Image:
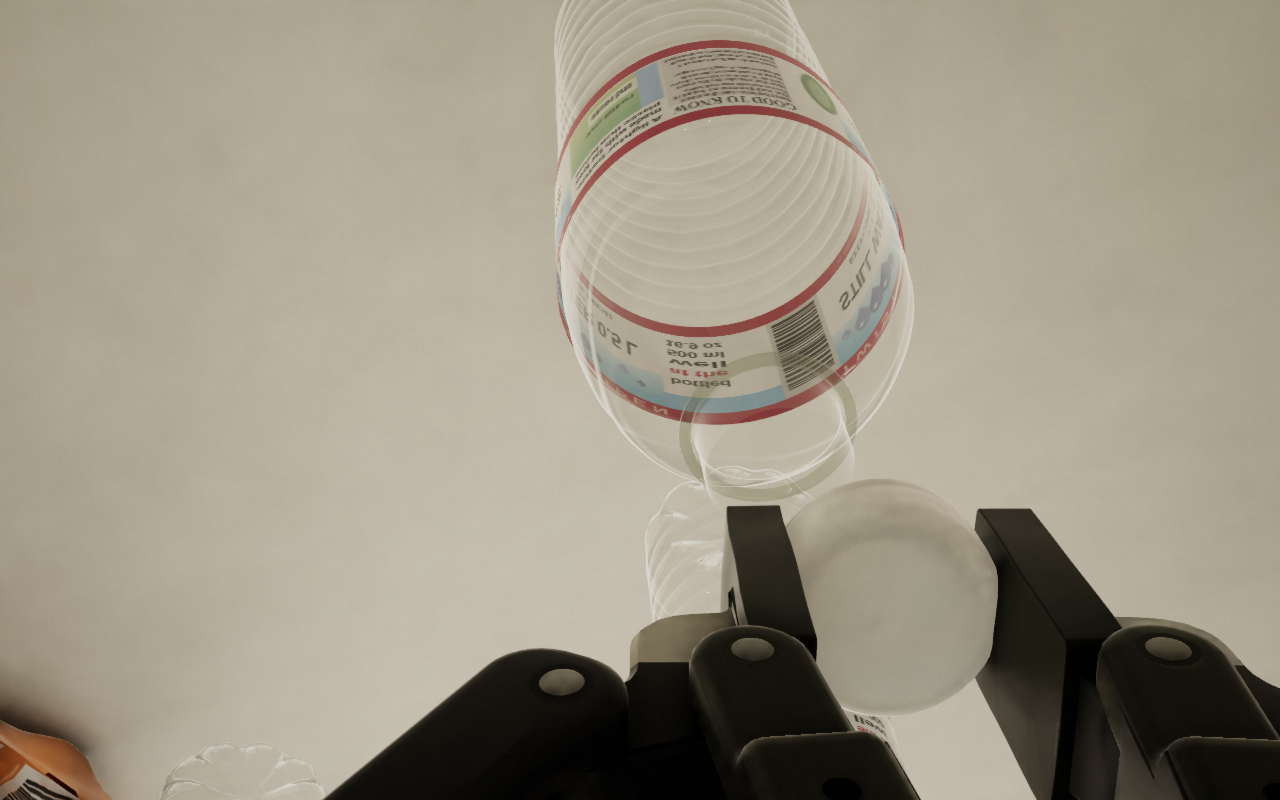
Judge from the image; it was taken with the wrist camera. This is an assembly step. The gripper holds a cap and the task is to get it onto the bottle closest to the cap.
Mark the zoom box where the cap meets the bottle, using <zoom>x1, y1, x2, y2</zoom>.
<zoom>660, 290, 1130, 760</zoom>
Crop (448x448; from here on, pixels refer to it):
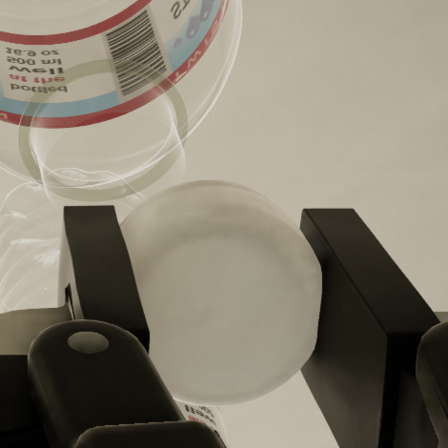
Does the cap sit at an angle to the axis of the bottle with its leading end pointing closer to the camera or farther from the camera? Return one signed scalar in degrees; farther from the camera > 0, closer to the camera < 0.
+20
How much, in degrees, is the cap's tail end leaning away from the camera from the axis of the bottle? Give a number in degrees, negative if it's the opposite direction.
-20
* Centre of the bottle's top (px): [114, 171]
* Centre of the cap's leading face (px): [204, 278]
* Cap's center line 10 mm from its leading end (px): [219, 308]
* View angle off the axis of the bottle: 38 deg
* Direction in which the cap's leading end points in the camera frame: [-0.01, -0.24, 0.97]
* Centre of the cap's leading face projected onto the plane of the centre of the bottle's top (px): [162, 156]
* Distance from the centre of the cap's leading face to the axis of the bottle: 7.7 mm
